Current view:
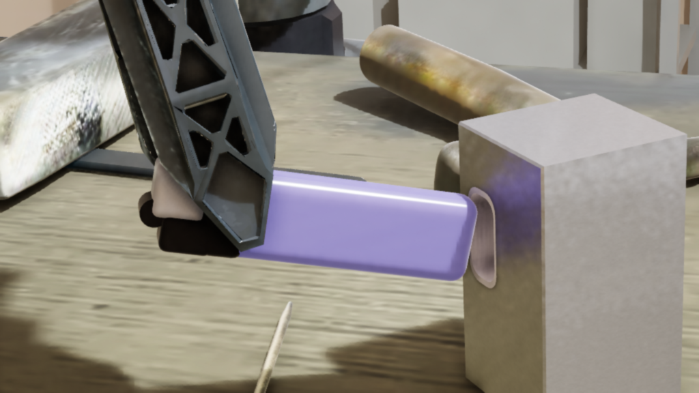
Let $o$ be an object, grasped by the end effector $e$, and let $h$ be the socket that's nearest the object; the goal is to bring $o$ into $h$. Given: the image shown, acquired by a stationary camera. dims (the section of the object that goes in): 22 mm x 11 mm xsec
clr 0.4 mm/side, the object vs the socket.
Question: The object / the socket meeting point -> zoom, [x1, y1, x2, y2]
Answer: [220, 93, 520, 393]
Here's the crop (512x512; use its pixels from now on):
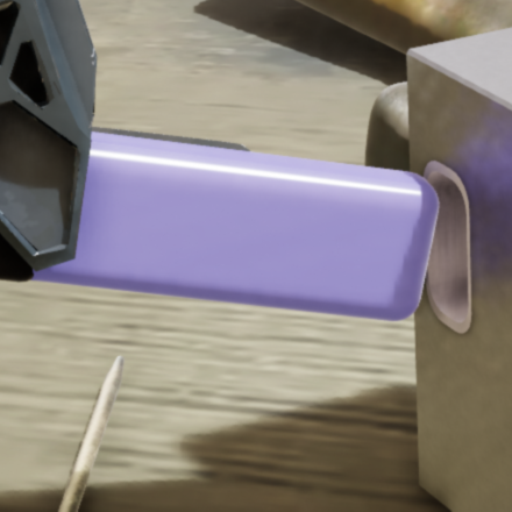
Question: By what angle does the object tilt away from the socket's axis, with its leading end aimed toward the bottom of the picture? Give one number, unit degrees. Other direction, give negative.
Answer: 20
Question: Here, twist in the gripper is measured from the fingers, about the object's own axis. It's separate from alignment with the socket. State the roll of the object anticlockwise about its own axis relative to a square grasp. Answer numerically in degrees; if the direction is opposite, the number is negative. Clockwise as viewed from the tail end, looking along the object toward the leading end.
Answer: -7
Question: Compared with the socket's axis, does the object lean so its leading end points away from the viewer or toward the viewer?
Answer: Toward
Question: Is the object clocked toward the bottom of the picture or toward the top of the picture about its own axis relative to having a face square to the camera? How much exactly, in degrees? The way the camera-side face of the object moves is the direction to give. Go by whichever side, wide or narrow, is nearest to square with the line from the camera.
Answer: 16° down
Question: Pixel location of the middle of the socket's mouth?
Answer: x=447, y=247
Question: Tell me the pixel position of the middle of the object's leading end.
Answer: x=426, y=249
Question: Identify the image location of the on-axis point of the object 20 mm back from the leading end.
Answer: x=296, y=234
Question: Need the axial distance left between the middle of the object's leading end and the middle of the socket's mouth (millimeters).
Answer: 3.9
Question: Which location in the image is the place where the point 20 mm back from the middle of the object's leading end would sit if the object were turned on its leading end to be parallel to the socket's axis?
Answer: x=306, y=278
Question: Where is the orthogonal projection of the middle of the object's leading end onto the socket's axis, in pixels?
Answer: x=424, y=252
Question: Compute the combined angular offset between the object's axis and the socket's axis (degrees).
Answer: 21
